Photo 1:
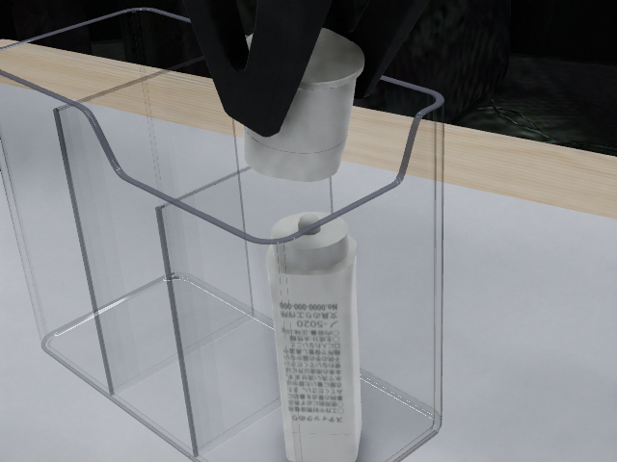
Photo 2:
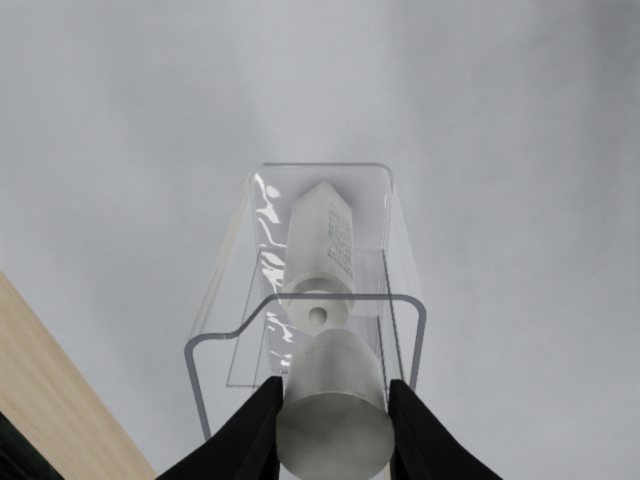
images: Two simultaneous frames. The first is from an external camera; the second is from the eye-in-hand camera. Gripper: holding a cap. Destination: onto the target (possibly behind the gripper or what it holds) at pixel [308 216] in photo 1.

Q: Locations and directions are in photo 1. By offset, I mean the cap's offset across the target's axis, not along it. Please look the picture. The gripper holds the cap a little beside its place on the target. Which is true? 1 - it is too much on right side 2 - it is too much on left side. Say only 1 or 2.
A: 2
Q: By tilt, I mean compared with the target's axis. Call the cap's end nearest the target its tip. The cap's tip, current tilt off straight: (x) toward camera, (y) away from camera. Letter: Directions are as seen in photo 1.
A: y
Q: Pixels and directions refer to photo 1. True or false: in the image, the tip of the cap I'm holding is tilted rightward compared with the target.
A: False
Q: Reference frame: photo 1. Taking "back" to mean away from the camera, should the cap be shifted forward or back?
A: back
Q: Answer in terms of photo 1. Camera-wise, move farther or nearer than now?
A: Farther
